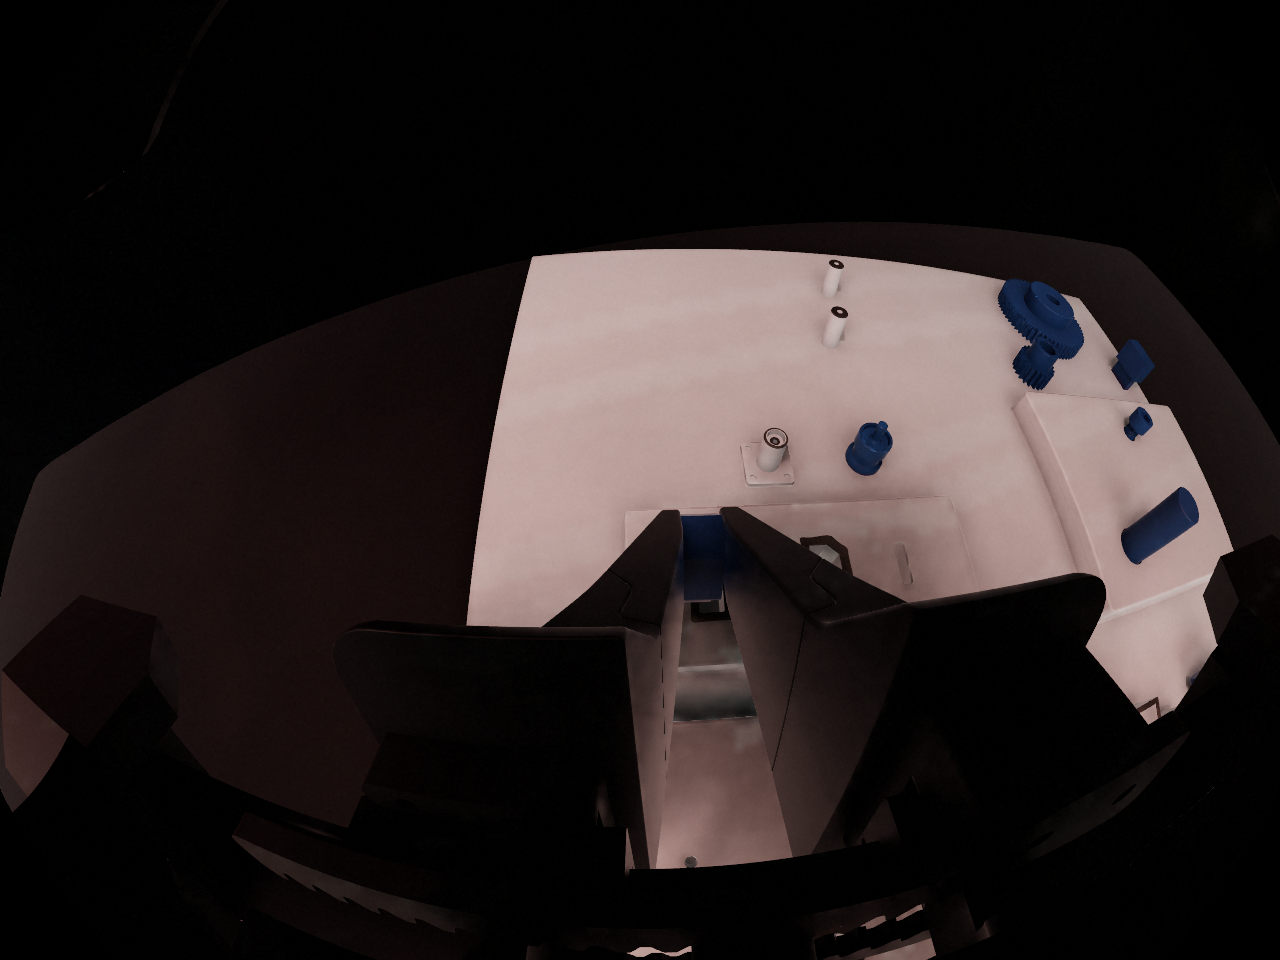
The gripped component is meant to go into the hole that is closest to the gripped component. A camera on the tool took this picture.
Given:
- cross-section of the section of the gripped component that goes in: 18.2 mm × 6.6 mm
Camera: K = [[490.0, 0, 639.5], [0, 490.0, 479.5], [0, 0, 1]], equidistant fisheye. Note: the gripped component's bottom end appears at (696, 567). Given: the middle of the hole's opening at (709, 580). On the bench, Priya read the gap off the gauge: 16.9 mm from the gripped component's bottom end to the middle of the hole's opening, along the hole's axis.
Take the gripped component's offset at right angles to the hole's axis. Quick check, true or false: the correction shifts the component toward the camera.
False
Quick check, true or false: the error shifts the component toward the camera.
True
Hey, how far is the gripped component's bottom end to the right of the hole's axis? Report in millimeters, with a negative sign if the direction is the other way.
-4.6
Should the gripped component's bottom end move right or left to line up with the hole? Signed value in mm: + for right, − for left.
4.6
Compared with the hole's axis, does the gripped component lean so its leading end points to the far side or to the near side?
far side
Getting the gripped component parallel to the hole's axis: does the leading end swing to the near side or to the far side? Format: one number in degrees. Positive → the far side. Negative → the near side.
-7
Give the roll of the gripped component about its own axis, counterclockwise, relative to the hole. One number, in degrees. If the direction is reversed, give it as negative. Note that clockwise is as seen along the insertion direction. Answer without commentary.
-1
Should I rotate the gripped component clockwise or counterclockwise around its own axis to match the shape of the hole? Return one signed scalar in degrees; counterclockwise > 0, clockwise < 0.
1
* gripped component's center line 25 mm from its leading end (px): (702, 538)
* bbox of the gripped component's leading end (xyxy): [682, 533, 710, 602]
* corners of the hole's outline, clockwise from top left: (694, 550), (719, 549), (725, 611), (699, 613)
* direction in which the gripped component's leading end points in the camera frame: [0.05, 0.42, 0.91]
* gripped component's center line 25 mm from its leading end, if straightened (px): (705, 525)
